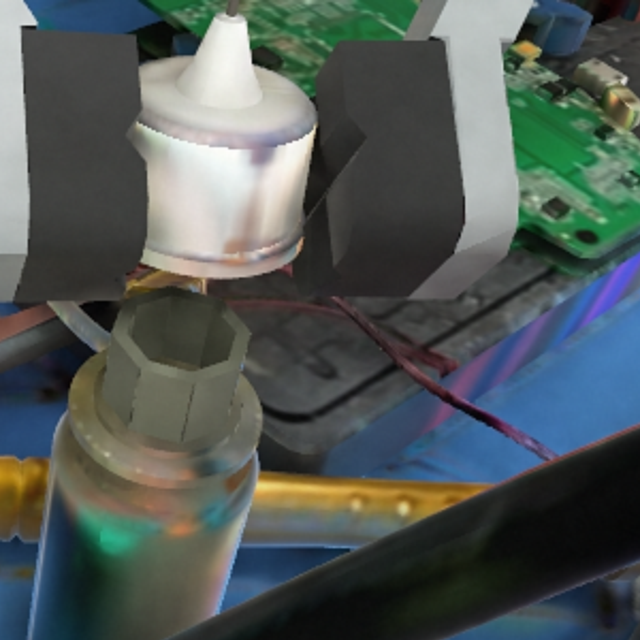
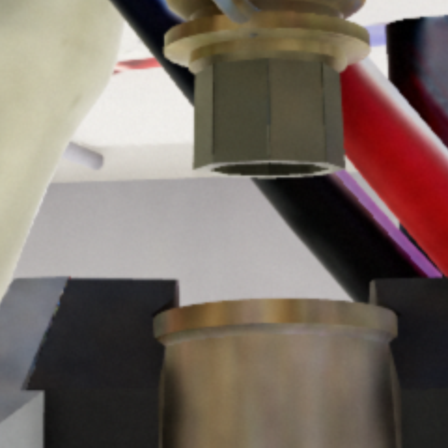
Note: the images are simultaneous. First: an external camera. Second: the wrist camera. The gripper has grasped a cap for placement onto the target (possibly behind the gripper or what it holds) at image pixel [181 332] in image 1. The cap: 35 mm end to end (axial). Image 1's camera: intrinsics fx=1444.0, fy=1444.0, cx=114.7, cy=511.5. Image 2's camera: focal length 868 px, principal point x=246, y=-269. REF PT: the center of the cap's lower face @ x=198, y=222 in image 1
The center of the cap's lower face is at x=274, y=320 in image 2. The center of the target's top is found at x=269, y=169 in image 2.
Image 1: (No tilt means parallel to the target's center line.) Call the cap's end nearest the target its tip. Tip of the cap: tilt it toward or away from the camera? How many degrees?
Away, 9°
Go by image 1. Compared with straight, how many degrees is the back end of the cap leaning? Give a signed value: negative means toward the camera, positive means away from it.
+9°
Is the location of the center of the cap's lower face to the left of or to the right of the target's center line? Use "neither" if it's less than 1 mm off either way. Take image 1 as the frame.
neither
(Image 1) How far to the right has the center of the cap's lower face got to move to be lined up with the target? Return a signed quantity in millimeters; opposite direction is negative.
1
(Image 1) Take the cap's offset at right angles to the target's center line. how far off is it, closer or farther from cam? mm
farther, 3 mm
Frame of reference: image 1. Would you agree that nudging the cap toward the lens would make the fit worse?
No
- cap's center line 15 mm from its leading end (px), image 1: x=222, y=66
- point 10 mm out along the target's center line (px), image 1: x=199, y=251
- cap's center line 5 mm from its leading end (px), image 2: x=276, y=397
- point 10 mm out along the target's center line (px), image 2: x=271, y=301
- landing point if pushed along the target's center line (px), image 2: x=271, y=166
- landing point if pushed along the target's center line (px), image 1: x=179, y=314
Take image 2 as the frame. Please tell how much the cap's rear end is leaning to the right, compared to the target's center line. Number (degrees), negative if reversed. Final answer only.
0
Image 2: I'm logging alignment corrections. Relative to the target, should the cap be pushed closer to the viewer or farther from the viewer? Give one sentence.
It should be pushed farther from the viewer.
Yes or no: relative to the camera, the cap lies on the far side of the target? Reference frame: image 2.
No
